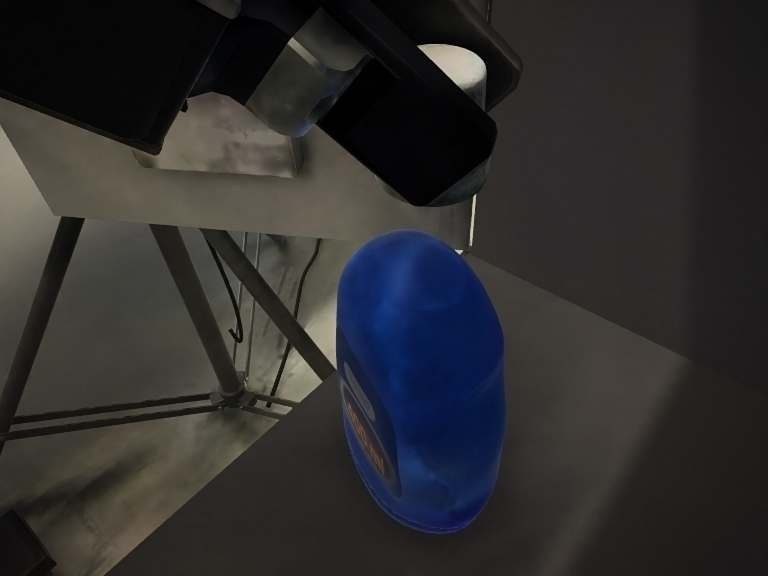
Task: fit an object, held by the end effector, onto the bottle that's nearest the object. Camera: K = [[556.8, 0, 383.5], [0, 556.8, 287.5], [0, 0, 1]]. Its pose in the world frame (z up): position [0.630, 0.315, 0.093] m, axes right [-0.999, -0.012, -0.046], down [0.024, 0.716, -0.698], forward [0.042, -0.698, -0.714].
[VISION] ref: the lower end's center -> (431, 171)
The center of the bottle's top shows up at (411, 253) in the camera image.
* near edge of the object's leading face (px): (431, 208)
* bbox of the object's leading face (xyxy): [375, 139, 488, 208]
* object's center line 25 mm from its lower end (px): (436, 64)
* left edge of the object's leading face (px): (374, 171)
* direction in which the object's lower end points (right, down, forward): [0.02, 0.67, 0.74]
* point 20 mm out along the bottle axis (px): (410, 190)
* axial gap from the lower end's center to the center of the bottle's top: 27.0 mm
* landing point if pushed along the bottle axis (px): (429, 259)

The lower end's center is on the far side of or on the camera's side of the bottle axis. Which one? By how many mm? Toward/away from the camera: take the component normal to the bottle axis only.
camera's side, 2.5 mm

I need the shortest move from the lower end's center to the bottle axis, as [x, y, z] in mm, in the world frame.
[4.6, -2.6, 0.0]

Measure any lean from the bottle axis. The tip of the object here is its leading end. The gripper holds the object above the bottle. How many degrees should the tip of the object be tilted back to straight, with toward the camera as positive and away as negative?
+2°

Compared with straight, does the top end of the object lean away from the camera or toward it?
toward

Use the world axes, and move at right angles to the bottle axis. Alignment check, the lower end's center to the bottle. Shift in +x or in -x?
+x

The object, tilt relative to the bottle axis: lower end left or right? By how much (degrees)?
left, 1 degree

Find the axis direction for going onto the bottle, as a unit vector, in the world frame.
[0.00, 0.00, -1.00]

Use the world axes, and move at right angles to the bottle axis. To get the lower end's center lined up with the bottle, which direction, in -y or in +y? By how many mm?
-y, 2.6 mm
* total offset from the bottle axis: 5.3 mm
